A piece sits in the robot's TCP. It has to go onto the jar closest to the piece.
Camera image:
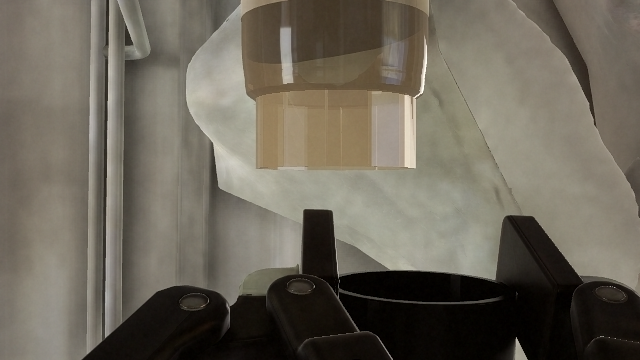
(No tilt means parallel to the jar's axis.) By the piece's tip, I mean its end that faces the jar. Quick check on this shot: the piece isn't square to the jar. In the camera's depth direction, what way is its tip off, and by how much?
Toward the camera, 2°

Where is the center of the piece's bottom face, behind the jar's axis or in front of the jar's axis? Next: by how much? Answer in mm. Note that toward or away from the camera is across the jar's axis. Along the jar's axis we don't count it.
Hard to tell from this view: probably between 18.0 mm in front and 1.0 mm in front. I'd look again from closer, or from another side.

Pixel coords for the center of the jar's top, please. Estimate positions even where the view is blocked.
(334, 169)

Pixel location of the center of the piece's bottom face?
(418, 284)

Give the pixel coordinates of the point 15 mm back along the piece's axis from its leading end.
(417, 349)

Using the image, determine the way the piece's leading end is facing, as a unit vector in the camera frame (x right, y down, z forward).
[0.02, -1.00, -0.03]

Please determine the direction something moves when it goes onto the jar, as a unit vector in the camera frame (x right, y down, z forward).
[0.01, -1.00, 0.00]

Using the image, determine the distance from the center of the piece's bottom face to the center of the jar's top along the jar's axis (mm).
26.5 mm

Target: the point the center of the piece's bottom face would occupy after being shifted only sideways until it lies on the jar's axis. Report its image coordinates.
(332, 280)

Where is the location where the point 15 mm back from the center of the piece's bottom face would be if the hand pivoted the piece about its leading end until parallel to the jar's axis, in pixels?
(418, 349)

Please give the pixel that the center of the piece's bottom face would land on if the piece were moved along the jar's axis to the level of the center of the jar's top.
(420, 169)

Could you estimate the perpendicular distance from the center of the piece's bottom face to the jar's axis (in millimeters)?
20.4 mm

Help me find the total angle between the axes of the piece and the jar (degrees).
2°
